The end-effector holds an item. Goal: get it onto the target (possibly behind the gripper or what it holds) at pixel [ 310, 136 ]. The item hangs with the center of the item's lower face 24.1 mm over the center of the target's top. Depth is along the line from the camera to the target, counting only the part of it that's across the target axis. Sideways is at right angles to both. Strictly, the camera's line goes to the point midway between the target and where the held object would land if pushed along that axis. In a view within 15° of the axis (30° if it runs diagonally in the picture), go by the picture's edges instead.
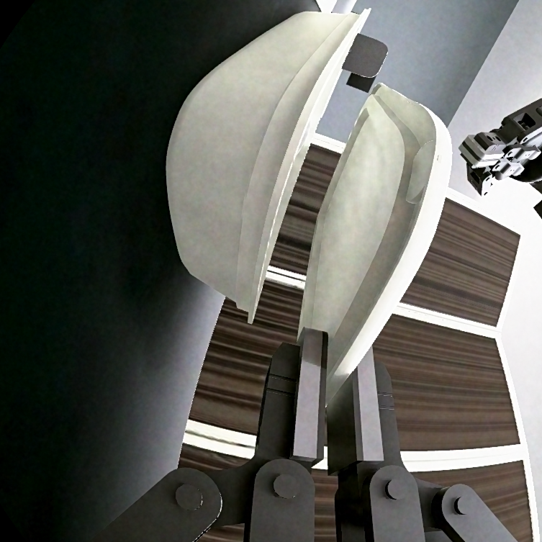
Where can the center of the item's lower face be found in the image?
[338, 198]
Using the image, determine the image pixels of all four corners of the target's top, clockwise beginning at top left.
[371, 4], [248, 341], [294, 142], [314, 134]
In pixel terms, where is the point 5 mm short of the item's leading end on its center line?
[347, 201]
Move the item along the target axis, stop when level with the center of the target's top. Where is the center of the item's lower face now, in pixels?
[293, 183]
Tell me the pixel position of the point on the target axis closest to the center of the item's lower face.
[353, 151]
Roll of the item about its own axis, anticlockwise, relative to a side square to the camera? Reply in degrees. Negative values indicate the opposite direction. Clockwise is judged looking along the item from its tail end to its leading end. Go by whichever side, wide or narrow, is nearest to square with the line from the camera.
24
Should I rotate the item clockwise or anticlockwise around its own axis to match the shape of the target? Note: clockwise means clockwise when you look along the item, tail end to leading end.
Anticlockwise
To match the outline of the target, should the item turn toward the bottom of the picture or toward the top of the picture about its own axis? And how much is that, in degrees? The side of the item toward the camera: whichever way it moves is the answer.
Down, 21°
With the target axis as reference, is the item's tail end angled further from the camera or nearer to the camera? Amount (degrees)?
Nearer, 1°
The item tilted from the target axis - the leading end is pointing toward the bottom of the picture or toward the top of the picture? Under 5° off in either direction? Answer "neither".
neither
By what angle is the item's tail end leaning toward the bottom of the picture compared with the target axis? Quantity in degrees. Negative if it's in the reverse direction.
0
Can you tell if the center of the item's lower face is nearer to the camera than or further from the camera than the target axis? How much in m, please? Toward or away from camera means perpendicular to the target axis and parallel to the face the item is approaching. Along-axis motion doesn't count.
Can't tell exactly from this view: probably between 0.0330 m nearer and 0.0050 m nearer. I'd look again from closer, or from another side.
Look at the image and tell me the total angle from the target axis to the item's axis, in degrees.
1°
